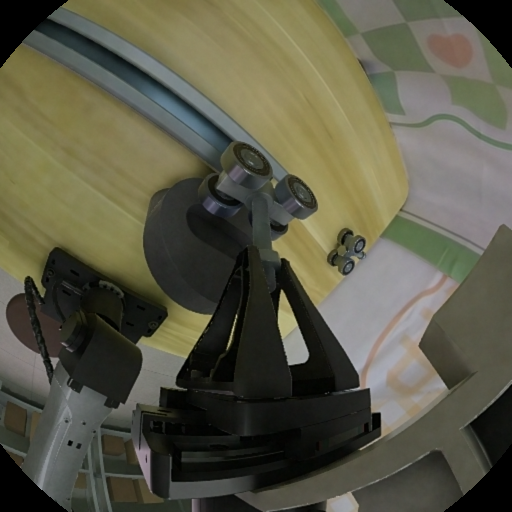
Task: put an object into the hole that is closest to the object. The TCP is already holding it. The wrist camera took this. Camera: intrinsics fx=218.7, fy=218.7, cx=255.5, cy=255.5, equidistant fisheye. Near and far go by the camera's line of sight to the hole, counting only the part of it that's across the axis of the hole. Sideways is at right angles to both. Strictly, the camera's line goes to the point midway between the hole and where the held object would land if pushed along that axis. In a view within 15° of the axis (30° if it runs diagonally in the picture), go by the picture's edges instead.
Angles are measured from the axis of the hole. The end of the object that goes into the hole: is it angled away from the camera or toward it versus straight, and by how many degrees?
Away from the camera, 8°
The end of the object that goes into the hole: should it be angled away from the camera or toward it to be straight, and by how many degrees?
Toward the camera, 8°
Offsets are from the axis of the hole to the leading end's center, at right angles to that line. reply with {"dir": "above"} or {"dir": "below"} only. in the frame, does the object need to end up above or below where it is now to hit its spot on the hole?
{"dir": "below"}
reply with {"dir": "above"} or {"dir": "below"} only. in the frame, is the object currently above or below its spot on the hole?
{"dir": "above"}
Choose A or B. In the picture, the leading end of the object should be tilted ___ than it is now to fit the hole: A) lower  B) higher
B
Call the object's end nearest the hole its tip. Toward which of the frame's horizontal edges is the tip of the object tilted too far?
Toward the bottom edge
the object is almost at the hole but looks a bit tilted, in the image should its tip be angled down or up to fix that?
its tip should be angled up.
